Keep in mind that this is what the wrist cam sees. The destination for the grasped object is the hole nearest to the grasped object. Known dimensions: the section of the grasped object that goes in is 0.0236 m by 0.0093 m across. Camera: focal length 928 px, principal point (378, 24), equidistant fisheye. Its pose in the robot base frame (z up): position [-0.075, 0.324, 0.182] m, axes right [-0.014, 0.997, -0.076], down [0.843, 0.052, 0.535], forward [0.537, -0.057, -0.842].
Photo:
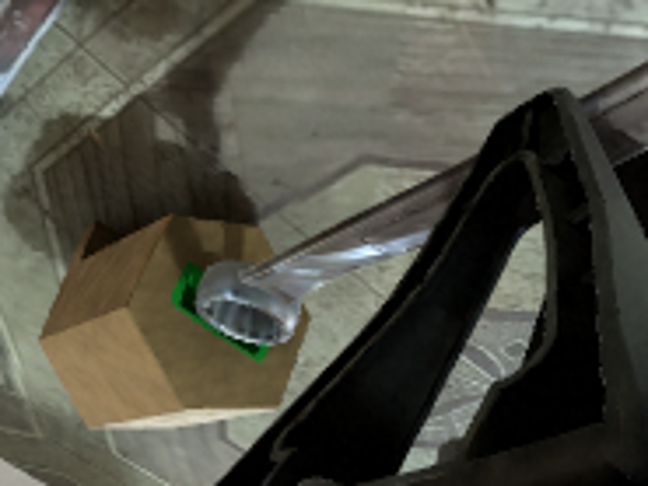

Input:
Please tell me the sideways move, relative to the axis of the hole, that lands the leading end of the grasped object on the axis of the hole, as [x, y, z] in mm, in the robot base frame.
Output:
[1.3, 2.1, -2.3]
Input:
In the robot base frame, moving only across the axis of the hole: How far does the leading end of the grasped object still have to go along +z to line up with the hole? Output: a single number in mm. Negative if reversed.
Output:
-2.3
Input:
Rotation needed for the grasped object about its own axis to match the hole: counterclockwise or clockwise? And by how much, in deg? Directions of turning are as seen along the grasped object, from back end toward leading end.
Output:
4° clockwise
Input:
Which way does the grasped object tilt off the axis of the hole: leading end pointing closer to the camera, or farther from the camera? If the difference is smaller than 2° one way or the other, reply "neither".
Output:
Farther
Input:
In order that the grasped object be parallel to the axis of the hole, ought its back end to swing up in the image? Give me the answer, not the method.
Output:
No
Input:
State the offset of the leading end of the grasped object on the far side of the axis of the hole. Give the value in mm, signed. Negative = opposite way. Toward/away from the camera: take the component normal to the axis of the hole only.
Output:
-3.4
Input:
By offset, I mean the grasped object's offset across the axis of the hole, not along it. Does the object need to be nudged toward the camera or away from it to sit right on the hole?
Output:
Away from it
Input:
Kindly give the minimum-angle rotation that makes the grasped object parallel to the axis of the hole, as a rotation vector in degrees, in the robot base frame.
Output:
[-1, 0, -3]
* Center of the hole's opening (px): (225, 313)
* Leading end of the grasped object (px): (221, 313)
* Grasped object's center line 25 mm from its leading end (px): (280, 289)
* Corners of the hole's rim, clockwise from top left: (193, 268), (270, 321), (256, 357), (177, 304)
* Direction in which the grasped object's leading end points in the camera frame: [-0.63, 0.44, 0.64]
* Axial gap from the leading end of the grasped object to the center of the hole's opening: 3.4 mm
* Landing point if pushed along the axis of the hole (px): (214, 316)
